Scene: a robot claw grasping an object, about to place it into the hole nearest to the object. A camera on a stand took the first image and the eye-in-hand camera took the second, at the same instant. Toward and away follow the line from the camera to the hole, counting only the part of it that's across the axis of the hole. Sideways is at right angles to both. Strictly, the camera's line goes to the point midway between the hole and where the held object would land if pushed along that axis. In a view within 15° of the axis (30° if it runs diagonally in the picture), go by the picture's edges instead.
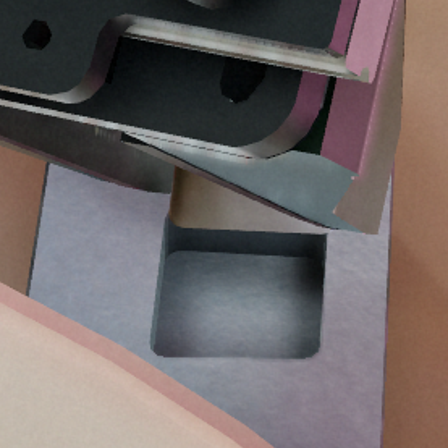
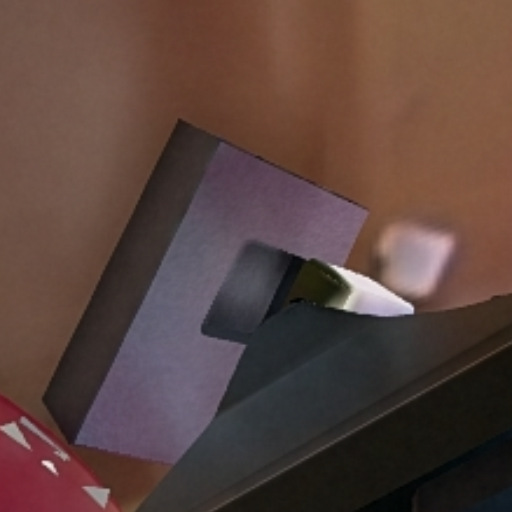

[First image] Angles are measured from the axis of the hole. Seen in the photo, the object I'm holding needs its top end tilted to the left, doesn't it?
Yes

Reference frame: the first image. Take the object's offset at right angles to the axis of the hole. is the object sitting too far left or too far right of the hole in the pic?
too far right

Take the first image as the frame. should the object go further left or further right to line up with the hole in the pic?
further left

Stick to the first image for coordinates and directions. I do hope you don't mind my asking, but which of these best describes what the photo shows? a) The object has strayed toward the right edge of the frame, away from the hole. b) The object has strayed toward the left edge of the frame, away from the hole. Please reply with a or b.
a

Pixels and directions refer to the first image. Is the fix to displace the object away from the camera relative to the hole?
No

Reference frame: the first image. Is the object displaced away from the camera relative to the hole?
Yes
